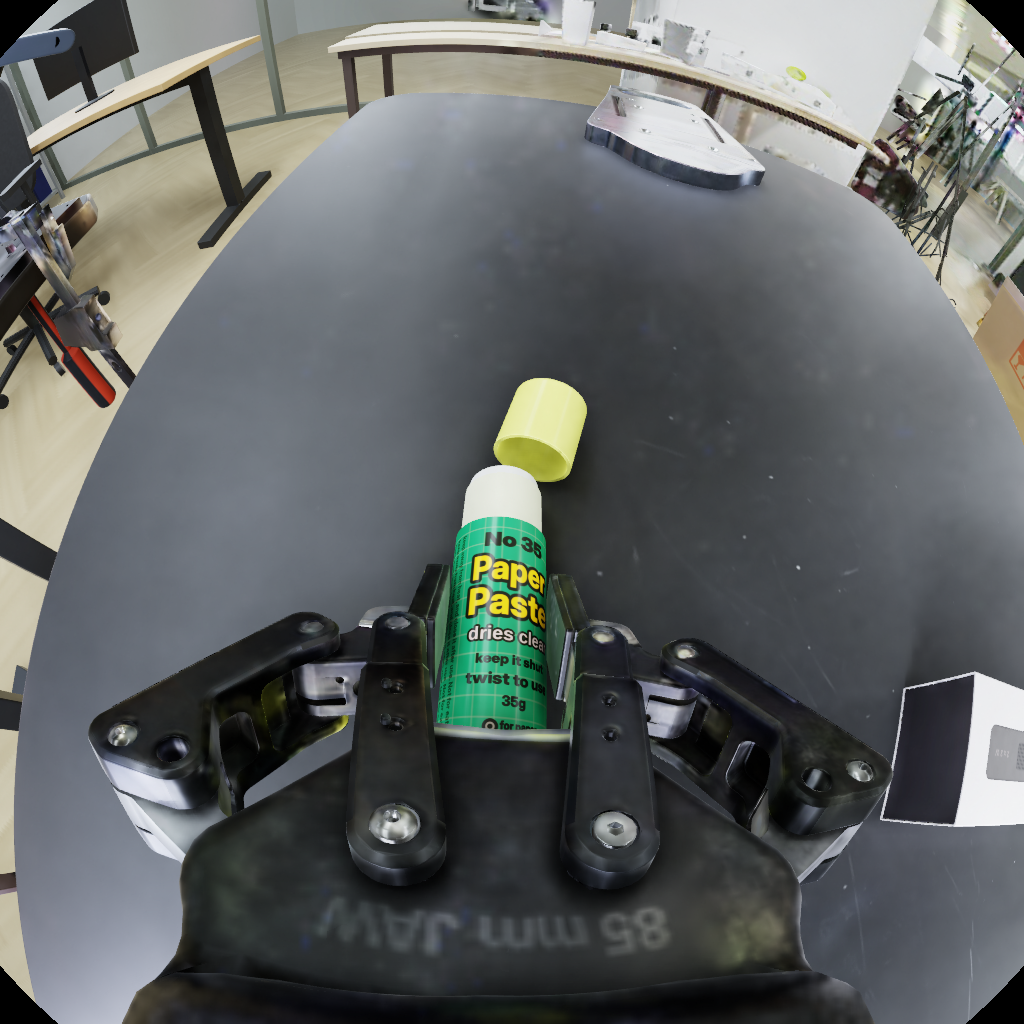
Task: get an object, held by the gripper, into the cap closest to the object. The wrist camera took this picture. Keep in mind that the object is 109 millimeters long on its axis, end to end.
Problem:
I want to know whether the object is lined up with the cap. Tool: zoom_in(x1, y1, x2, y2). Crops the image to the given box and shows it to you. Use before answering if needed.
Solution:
zoom_in(180, 310, 660, 790)
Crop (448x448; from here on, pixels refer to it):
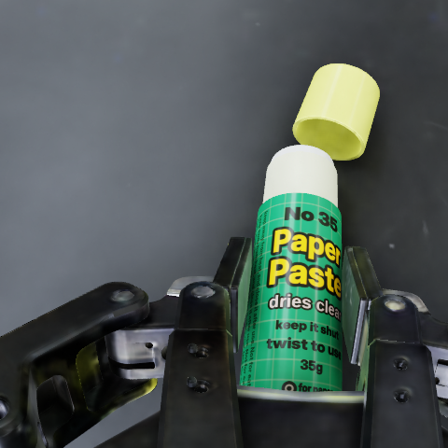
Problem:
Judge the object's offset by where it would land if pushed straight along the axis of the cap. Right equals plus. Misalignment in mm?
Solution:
-6 mm
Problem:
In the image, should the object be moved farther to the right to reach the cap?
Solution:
Yes
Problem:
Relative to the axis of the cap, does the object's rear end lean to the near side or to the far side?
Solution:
near side
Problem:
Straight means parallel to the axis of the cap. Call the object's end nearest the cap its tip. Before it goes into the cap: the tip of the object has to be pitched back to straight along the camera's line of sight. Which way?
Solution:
Toward the lens
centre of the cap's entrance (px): (328, 140)
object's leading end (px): (302, 165)
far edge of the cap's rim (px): (322, 155)
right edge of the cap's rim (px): (360, 151)
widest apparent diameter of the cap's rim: 68 px
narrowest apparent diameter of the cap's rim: 35 px
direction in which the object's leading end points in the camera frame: [0.03, -0.79, 0.62]
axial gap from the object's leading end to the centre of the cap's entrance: 15 mm
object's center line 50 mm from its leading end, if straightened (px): (258, 286)
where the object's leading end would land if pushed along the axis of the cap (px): (313, 135)
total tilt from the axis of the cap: 20°
